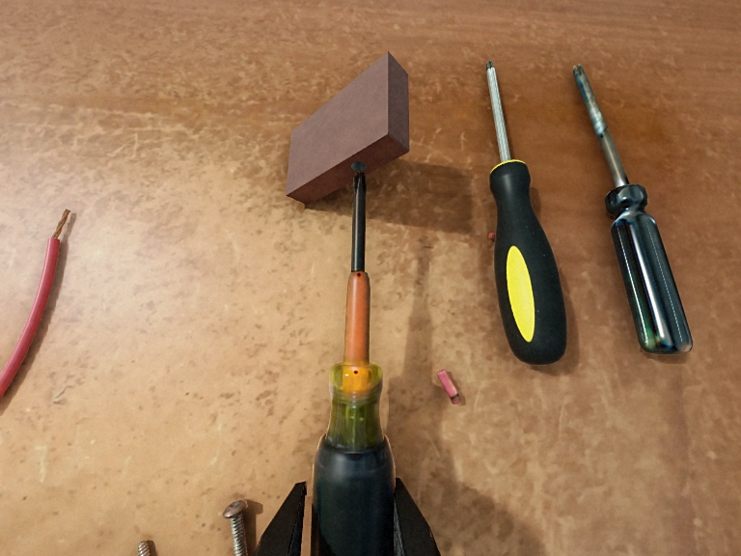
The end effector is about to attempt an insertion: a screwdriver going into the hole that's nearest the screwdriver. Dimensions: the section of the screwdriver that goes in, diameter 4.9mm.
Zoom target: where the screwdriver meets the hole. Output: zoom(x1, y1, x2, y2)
zoom(280, 120, 400, 240)
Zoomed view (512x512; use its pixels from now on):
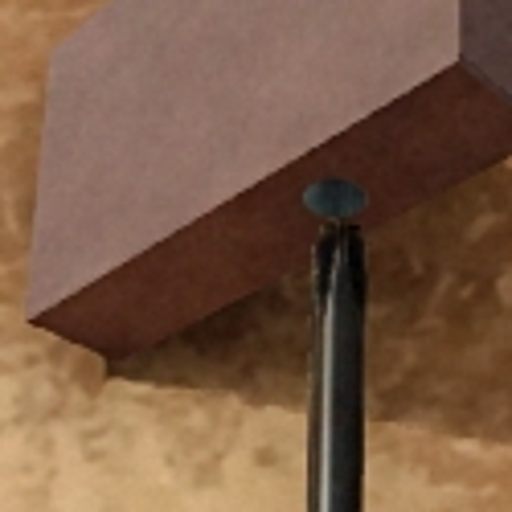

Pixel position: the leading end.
(341, 223)

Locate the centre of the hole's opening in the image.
(334, 199)

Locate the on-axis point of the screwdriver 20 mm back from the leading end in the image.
(335, 446)

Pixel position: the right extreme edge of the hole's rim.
(365, 200)

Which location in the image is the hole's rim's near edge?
(335, 179)

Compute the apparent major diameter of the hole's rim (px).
62 px

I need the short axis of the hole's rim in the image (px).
37 px

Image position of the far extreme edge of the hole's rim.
(334, 217)

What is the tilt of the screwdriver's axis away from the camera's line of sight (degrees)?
62 degrees

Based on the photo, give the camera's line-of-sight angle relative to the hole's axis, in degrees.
55 degrees

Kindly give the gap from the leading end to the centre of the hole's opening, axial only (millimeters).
4.0 mm

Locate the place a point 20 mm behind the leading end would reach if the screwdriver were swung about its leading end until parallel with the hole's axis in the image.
(335, 437)

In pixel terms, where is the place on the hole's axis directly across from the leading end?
(333, 238)

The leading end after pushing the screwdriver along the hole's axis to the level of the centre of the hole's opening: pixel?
(342, 184)

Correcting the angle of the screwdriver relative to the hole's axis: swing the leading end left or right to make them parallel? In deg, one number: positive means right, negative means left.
0

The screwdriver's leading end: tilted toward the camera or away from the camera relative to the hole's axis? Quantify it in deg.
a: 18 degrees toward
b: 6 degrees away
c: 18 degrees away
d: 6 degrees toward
d

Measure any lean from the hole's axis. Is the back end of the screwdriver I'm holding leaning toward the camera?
No.

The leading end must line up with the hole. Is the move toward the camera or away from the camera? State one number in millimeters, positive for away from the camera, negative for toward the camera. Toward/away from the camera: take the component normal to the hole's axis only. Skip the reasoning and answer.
2.2
